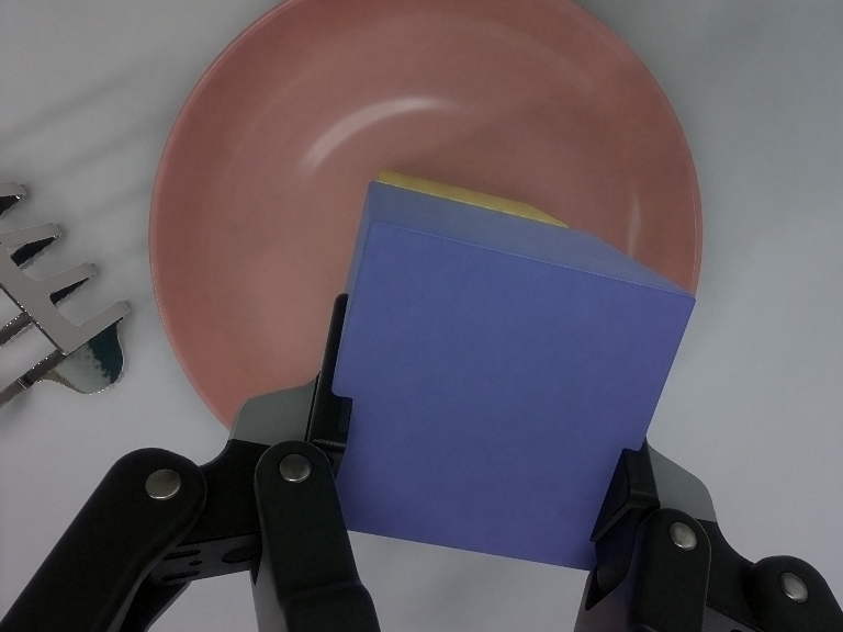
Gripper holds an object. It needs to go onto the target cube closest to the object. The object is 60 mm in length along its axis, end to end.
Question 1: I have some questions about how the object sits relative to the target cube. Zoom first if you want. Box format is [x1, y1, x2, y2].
[300, 90, 800, 590]
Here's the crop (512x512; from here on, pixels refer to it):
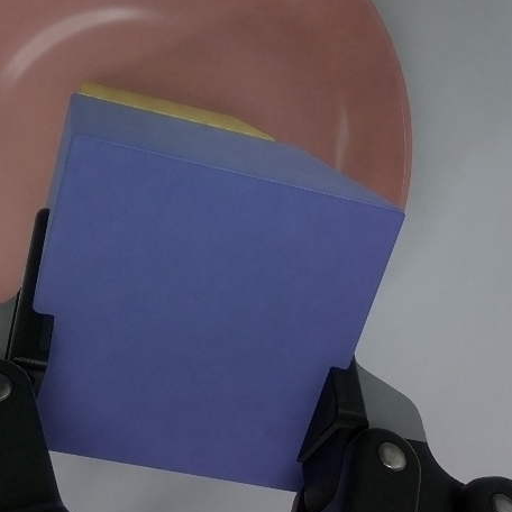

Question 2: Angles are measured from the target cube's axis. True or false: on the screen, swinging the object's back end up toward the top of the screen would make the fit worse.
False
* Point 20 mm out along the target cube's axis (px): [160, 233]

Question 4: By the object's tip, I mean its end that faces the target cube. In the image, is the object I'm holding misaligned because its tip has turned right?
No

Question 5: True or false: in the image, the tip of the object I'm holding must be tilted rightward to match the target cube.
True
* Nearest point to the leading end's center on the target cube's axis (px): [163, 240]
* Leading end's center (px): [158, 230]
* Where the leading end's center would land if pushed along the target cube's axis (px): [149, 207]
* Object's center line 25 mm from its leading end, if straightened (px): [168, 260]
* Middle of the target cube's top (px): [154, 215]
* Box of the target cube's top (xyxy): [34, 91, 278, 328]

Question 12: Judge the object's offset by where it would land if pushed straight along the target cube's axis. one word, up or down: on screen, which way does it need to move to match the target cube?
down

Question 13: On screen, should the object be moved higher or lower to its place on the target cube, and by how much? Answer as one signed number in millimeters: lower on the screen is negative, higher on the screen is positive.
-3 mm
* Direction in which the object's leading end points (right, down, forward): [-0.07, -0.30, 0.95]

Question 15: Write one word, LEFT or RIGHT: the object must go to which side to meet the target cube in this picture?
RIGHT

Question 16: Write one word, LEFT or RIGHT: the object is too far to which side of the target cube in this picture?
LEFT
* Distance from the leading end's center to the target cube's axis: 3 mm
